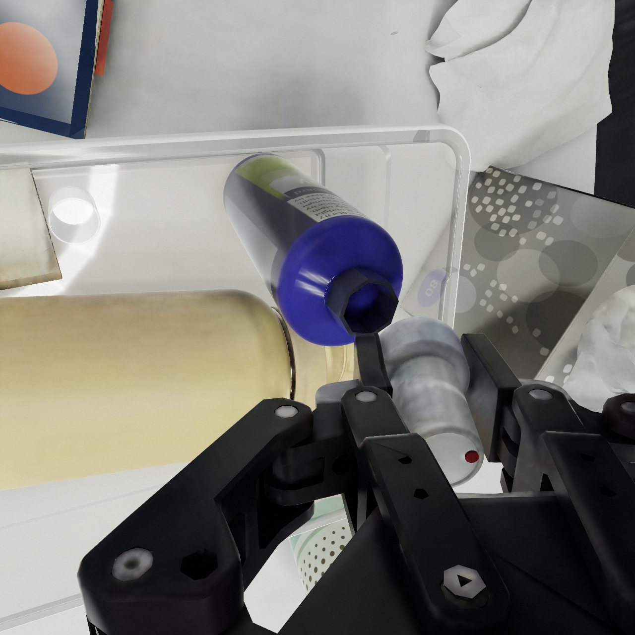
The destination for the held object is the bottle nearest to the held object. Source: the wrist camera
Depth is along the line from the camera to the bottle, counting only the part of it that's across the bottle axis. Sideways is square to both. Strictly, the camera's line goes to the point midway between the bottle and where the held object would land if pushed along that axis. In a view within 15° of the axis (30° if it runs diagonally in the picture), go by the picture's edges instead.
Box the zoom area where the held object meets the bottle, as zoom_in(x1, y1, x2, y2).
zoom_in(220, 170, 570, 520)
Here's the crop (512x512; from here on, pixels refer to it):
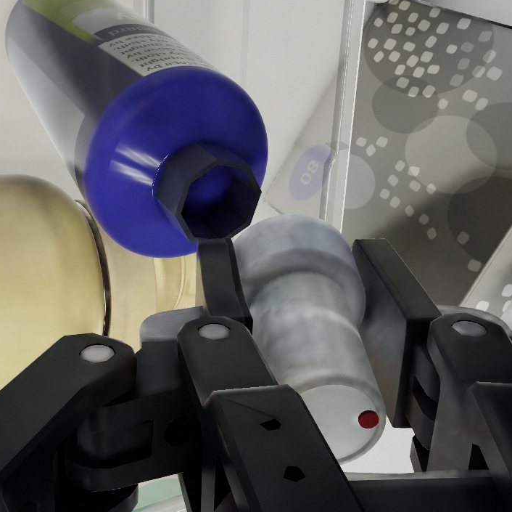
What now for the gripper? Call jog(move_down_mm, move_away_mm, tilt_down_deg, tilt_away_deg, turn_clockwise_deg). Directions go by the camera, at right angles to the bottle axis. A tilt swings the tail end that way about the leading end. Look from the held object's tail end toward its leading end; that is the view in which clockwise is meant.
jog(-1.7, -5.4, -16, 15, 0)
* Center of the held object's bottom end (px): (287, 271)
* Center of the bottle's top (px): (219, 203)
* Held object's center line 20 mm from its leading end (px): (305, 325)
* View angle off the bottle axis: 37°
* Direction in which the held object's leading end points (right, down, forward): [-0.02, -0.45, 0.89]
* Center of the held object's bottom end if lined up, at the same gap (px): (277, 253)
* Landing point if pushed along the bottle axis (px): (228, 220)
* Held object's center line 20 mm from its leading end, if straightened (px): (342, 320)
